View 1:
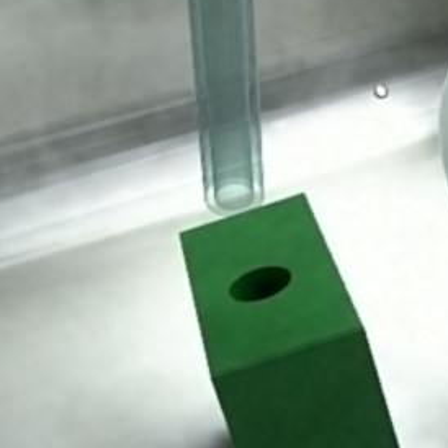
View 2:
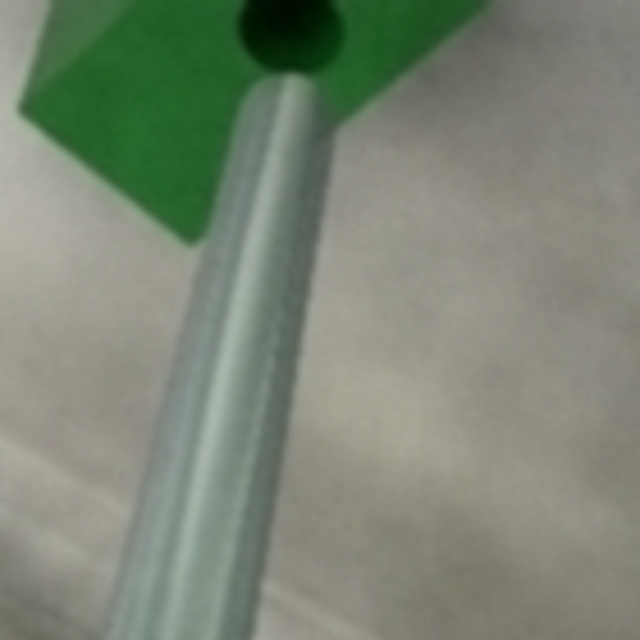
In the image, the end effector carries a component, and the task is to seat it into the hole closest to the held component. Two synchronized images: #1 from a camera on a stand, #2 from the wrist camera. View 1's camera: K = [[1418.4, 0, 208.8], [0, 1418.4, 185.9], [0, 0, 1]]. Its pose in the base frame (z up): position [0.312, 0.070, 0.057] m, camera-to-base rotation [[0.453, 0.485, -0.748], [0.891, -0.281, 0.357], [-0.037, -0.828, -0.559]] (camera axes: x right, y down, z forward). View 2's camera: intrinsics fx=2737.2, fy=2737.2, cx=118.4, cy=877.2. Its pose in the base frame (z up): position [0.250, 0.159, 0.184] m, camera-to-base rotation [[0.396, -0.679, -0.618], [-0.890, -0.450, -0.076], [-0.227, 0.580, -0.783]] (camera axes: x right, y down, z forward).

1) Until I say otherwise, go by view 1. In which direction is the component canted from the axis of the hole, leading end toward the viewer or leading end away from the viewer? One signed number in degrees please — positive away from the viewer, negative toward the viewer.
18
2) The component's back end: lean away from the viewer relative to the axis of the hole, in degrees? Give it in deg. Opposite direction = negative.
-18
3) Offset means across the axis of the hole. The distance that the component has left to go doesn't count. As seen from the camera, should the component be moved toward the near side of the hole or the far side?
far
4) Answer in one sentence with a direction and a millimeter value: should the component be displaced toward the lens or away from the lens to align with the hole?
It should be displaced 3.7 mm away from the lens.
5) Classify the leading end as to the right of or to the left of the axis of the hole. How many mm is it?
Right, 0.3 mm
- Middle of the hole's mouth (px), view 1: [260, 283]
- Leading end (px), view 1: [234, 197]
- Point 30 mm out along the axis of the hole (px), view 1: [210, 130]
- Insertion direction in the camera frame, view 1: [0.29, 0.87, 0.40]
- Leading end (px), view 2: [287, 123]
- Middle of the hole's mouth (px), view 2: [291, 30]
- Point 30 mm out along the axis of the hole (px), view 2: [248, 218]
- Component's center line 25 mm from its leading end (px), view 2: [268, 209]
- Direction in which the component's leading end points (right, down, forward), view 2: [0.12, -0.54, 0.83]
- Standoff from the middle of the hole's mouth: 18.8 mm
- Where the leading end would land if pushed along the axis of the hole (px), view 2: [312, 7]
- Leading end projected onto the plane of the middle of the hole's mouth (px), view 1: [265, 292]
